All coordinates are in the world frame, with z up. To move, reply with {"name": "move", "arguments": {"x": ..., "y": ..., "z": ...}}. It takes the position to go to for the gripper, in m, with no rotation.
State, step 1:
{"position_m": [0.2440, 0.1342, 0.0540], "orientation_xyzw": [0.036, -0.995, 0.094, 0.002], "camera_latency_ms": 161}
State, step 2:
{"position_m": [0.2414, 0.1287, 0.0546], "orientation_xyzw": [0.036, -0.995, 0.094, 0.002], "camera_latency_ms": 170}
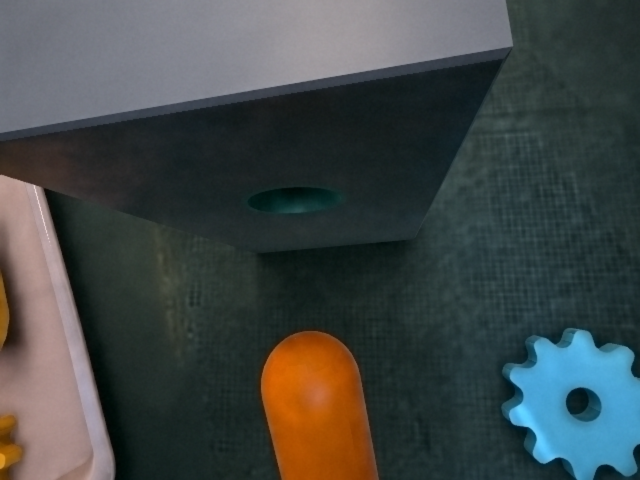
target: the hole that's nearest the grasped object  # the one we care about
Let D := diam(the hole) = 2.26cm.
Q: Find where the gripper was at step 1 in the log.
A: [0.2440, 0.1342, 0.0540]
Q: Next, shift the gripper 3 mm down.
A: {"name": "move", "arguments": {"x": 0.2414, "y": 0.1287, "z": 0.0516}}
